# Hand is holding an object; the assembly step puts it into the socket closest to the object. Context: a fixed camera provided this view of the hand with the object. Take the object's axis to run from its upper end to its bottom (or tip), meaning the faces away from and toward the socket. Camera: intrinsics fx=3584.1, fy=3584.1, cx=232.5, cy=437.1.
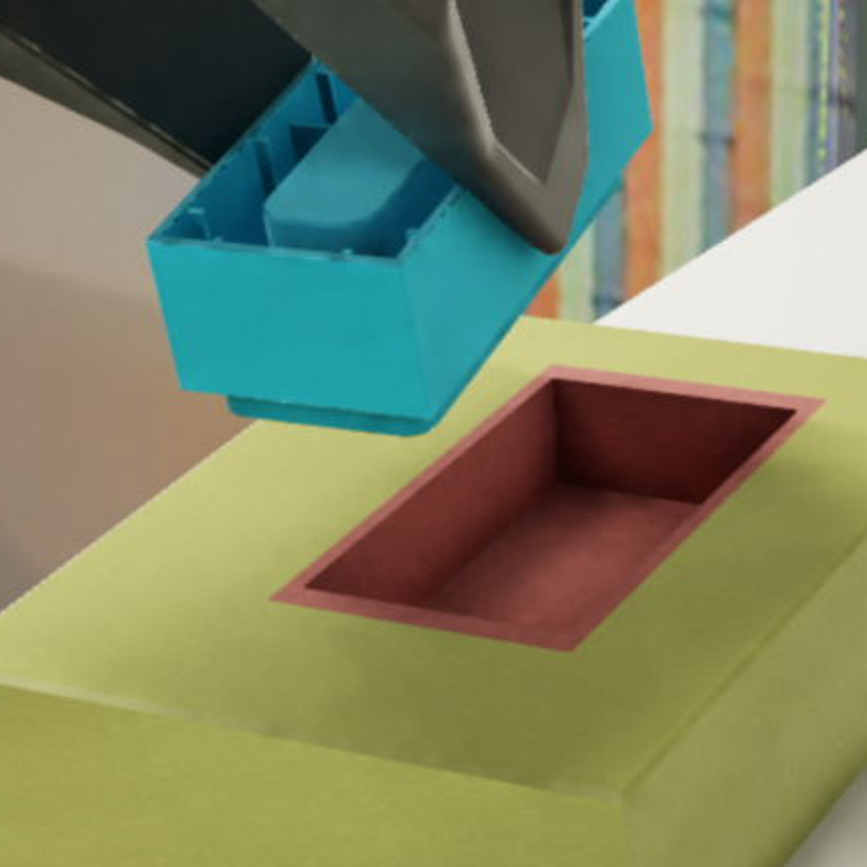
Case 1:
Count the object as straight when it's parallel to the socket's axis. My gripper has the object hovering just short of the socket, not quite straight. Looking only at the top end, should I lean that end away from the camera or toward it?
Away from the camera.

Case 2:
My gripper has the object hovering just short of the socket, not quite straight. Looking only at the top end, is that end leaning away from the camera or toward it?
Toward the camera.

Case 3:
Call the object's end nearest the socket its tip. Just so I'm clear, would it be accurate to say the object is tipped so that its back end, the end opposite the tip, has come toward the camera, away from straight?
Yes

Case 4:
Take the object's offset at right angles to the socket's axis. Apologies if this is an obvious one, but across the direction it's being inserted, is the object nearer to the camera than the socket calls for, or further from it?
further

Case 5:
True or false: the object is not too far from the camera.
False

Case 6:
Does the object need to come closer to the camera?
Yes.

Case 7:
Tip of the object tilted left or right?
Right

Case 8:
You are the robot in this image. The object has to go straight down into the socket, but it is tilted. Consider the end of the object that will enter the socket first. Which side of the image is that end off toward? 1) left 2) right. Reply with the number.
2

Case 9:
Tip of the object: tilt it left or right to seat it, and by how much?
Left by 6°

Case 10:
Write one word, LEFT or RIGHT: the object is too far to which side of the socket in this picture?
LEFT
